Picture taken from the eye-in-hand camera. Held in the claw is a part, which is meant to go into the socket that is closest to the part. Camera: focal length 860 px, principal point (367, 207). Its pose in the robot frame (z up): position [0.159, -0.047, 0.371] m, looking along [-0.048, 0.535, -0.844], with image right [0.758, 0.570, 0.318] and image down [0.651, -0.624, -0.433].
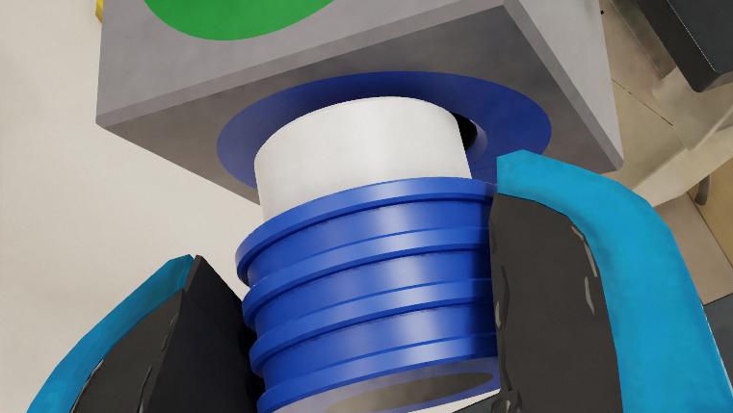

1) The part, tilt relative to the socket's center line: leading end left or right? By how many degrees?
8° left
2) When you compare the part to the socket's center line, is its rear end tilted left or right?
right
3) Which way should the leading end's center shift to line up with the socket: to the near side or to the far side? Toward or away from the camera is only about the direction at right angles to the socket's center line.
far side
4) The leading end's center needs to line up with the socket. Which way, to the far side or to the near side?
far side
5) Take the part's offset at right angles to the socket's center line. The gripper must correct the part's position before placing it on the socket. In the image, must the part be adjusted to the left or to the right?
To the right
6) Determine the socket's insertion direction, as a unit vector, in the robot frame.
[-0.67, 0.74, 0.11]
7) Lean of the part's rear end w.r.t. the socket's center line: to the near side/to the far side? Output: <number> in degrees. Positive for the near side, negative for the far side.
1
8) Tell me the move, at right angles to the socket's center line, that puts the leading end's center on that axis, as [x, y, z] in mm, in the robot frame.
[6.4, 7.8, -13.8]
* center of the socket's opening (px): (383, 151)
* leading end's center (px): (355, 145)
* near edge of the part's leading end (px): (351, 97)
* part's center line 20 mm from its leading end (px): (381, 266)
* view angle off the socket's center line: 67°
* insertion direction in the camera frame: [-0.05, -0.94, 0.33]
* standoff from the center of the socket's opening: 6 mm
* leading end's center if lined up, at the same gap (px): (385, 182)
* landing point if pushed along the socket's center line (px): (354, 111)
